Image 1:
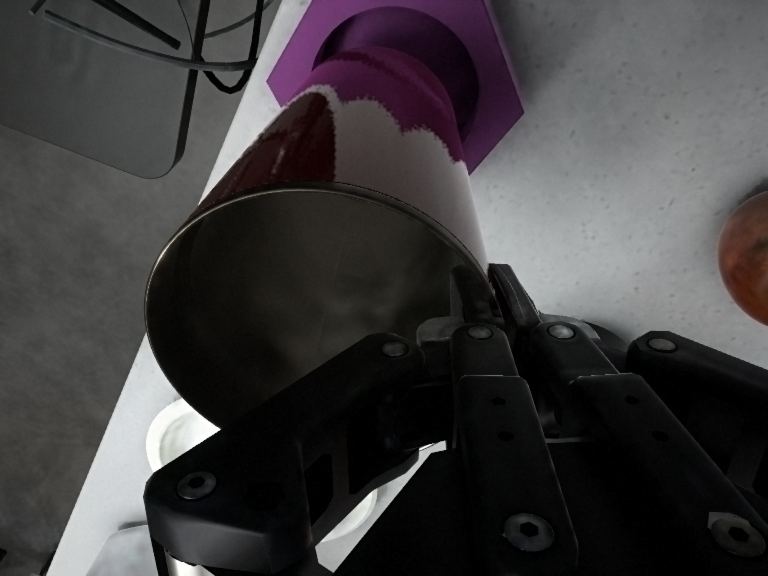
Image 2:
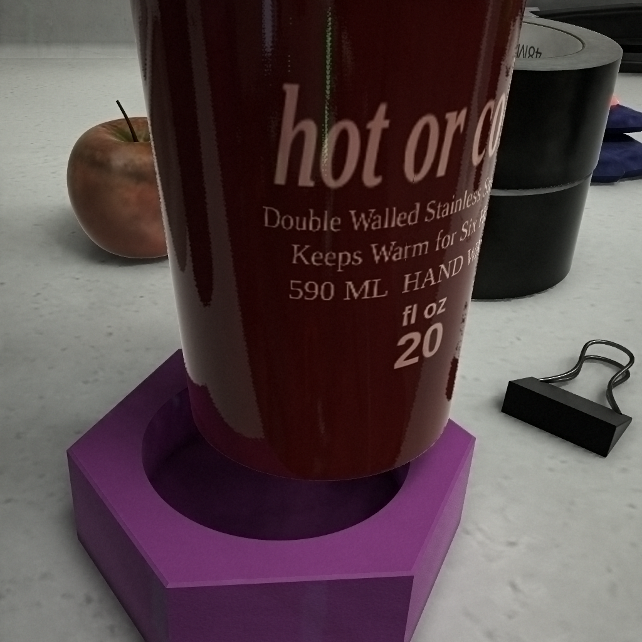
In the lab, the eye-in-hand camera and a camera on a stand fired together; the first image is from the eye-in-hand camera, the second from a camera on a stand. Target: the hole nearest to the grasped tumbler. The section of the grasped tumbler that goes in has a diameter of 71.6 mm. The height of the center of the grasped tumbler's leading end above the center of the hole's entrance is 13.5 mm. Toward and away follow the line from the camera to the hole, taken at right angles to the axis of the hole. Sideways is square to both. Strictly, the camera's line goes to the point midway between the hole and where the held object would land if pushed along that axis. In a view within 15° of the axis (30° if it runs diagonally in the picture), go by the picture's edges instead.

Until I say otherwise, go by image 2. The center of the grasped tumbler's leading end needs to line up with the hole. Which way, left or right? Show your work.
Leading end at [320, 401], hole at [277, 442]
Gap along the axis ≈ 13.5 mm
Pushed straight in, it lands at [318, 441]
Its miss has a component of 40.6 px right
Scale that way ≈ 3.6 px/mm
Offset = 40.6 / 3.6 = 11.3 mm
=> left
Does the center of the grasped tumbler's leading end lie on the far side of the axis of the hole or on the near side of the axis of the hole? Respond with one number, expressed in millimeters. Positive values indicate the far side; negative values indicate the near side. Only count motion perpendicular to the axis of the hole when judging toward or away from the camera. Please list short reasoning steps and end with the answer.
Image 2: leading end at [320, 401], hole at [277, 442]
Image 1: leading end at [374, 129], hole at [393, 97]
Let g be the gap along the axis, d the offset away from image 2's camera, and s the offset to the right in image 2
s ≈ 11.3 mm
In image 2 it looks 11.2 mm out along the axis: 0.78 g + 0.63 d - 0.02 s = 11.2
In image 1 it looks -2.8 mm across the axis (right is positive): 0.93 d - 0.36 s = -2.8
Solving: g = 13.5 mm, d = 1.4 mm
=> 1.4
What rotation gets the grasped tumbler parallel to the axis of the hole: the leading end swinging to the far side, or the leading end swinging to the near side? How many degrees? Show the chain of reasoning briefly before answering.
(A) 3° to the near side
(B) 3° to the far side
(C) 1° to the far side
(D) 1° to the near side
Leading end at [320, 401]
50 mm back along its center line: [323, 229]
If it were straight, that would be at [331, 233]
The difference has a component of 4.2 px to the far side
At about 1.76 px/mm, that's 4.2 / 1.76 = 2.4 mm
Its rear end leans asin(2.4 / 50) = 3° that way, so its leading end points to the near side
=> B
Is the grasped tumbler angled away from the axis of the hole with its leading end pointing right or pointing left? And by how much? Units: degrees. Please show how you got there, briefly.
Leading end at [320, 401]
50 mm back along its center line: [323, 229]
If it were straight, that would be at [331, 233]
The difference has a component of 8.4 px left
At about 4.14 px/mm, that's 8.4 / 4.14 = 2.0 mm
Its rear end leans asin(2.0 / 50) = 2° that way, so its leading end points right
=> 2° right
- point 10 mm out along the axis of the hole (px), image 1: [390, 105]
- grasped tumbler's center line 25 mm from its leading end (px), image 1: [368, 153]
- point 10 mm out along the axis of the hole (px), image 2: [278, 413]
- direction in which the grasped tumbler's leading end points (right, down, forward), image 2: [-0.01, 0.88, 0.47]
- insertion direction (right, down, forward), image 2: [-0.05, 0.86, 0.51]
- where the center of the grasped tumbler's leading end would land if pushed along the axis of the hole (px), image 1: [378, 117]
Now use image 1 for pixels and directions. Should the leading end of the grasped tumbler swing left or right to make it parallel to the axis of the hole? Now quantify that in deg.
3° right
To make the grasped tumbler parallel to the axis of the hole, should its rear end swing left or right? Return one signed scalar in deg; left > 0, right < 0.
3
